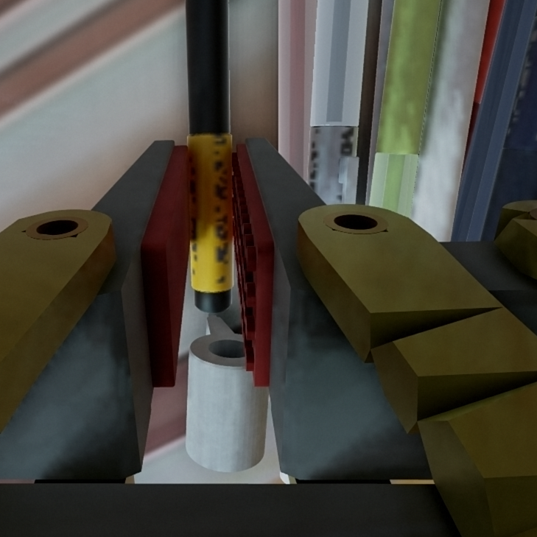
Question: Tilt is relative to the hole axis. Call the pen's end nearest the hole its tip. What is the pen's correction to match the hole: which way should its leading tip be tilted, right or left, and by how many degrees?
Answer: Left, 3.7 degrees
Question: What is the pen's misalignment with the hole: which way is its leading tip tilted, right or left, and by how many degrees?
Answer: Right, 3.7 degrees
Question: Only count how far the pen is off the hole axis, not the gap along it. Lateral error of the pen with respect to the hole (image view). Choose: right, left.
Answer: Left
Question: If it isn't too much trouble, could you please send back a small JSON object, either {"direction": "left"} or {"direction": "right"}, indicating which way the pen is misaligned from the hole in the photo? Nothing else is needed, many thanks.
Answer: {"direction": "left"}
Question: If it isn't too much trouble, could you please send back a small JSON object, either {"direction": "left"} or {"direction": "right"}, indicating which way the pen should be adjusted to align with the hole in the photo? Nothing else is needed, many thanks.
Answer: {"direction": "right"}
